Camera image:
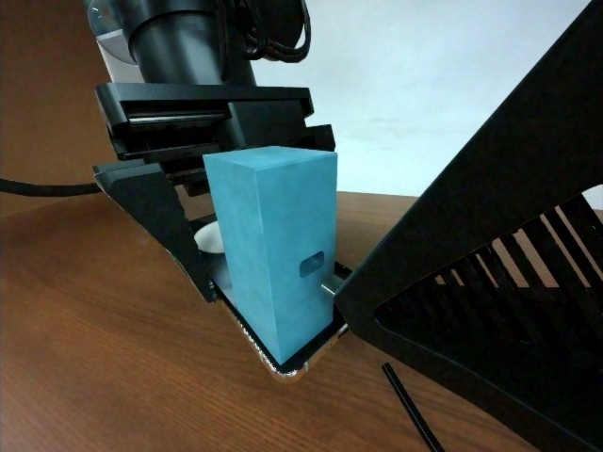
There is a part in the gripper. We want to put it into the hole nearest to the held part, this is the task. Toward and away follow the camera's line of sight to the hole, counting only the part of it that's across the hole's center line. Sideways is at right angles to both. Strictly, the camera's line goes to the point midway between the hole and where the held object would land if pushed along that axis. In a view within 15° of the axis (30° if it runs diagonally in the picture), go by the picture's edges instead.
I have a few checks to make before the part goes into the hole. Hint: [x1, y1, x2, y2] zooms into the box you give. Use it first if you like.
[260, 220, 360, 320]
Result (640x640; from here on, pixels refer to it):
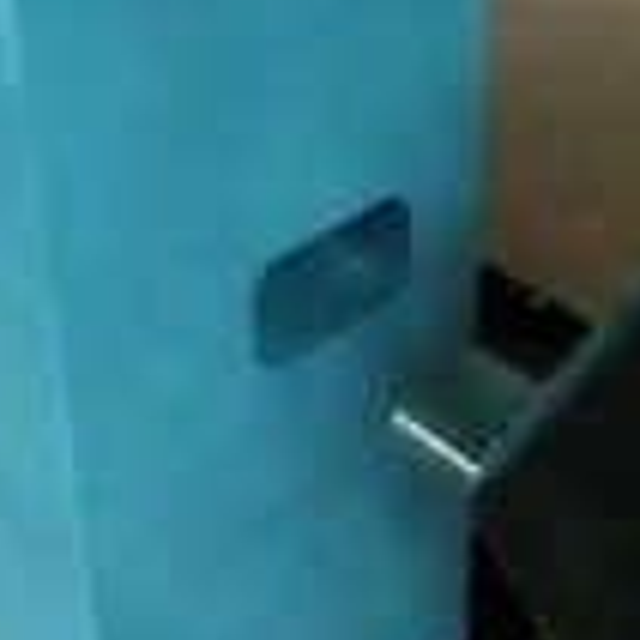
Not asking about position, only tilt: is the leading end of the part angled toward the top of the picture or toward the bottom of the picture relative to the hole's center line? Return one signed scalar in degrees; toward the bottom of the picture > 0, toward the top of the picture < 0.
0
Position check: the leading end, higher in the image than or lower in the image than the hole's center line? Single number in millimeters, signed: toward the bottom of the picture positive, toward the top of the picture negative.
2.2
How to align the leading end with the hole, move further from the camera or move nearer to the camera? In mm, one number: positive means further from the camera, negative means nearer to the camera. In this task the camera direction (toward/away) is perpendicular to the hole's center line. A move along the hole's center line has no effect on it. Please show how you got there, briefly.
Leading end at (431, 389), hole at (334, 281)
Gap along the axis ≈ 5.9 mm
Pushed straight in, it lands at (359, 341)
Its miss has a component of 52.1 px further from the camera
Scale that way ≈ 9.94 px/mm
Offset = 52.1 / 9.94 = 5.2 mm
Answer: -5.2
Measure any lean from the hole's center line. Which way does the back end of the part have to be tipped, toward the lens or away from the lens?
Toward the lens
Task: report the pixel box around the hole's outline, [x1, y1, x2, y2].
[251, 197, 410, 369]
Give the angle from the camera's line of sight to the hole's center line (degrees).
53°
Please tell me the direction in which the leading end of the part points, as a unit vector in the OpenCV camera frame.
[-0.73, -0.38, 0.56]
